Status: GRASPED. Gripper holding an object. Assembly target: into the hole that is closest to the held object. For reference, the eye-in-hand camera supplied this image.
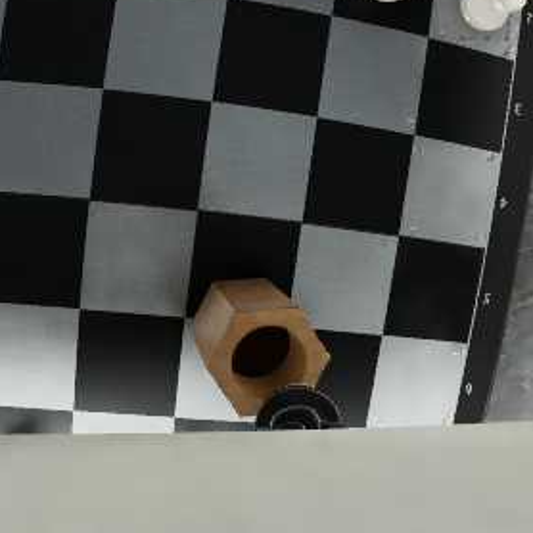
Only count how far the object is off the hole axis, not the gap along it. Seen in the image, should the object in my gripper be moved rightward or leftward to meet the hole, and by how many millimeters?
Leftward, 1 mm
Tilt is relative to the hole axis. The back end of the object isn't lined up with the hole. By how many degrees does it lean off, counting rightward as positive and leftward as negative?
-12°
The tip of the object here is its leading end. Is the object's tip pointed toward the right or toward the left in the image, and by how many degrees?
Toward the right, 12°
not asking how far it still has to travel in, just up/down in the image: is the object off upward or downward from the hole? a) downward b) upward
a
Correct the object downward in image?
No
